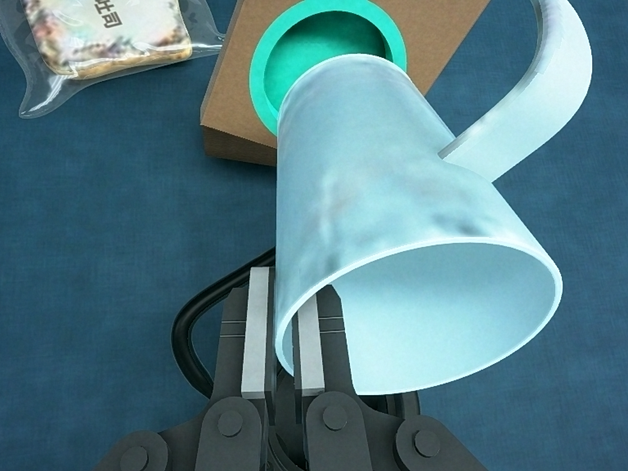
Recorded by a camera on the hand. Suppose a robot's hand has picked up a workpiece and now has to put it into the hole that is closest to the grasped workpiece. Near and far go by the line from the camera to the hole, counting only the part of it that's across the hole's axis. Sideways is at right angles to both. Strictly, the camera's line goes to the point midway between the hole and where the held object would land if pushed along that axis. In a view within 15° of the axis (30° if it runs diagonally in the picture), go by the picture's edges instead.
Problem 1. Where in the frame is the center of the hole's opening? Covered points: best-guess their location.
(329, 82)
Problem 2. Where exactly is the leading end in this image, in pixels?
(348, 124)
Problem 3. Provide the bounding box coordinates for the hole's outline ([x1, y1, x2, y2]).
[263, 10, 393, 139]
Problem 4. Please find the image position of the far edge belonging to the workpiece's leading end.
(371, 173)
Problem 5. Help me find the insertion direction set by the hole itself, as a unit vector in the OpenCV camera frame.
[-0.19, -0.70, 0.69]
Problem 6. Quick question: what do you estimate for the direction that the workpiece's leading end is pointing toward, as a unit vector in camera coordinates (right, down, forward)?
[-0.12, -0.72, 0.68]
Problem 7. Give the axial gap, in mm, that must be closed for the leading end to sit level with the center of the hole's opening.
34 mm
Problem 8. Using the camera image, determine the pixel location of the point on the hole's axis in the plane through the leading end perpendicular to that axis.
(346, 117)
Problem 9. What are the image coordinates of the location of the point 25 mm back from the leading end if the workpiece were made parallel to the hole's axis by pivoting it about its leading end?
(363, 157)
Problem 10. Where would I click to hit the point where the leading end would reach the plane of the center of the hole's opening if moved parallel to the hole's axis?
(331, 88)
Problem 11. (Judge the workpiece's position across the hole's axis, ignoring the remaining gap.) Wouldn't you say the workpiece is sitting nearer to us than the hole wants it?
No
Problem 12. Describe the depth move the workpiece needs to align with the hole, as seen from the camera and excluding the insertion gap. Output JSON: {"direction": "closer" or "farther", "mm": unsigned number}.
{"direction": "closer", "mm": 4}
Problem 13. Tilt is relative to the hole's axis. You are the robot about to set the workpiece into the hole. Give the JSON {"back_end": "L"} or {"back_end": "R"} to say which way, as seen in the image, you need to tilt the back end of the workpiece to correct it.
{"back_end": "R"}
